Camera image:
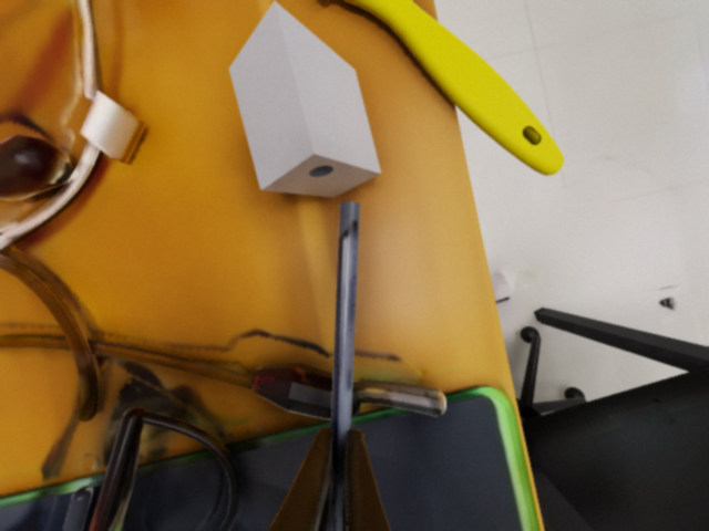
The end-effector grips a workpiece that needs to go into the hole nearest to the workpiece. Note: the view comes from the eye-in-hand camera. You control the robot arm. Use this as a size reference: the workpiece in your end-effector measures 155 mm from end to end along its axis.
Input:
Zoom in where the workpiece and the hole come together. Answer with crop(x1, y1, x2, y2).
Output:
crop(230, 110, 400, 280)
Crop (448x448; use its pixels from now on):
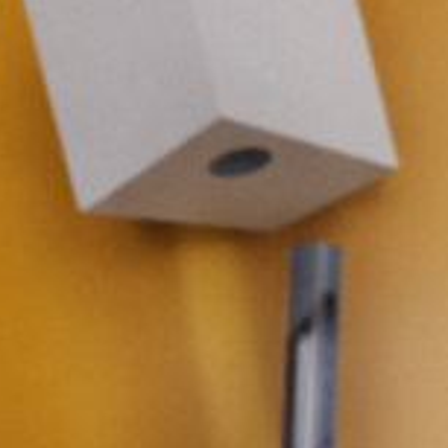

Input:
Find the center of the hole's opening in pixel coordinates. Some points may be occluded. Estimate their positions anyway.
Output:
(240, 163)

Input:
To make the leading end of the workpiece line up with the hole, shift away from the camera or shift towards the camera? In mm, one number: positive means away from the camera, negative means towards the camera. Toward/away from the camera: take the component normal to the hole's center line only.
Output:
0

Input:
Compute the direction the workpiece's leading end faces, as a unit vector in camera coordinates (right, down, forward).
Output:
[0.04, -1.00, -0.02]

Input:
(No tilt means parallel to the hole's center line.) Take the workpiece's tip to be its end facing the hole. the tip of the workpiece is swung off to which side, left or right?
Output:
right

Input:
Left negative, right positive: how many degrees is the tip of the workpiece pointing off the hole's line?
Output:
17°

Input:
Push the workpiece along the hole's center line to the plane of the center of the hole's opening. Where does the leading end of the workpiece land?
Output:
(290, 150)

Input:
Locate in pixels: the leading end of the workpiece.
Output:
(315, 248)

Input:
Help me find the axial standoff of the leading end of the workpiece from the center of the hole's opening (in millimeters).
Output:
13 mm

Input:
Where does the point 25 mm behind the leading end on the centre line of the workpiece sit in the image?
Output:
(308, 439)

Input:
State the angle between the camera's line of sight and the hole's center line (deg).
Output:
68°

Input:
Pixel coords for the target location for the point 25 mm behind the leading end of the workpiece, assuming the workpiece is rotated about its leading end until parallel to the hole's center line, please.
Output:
(362, 433)

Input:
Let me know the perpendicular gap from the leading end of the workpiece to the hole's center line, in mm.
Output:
7 mm
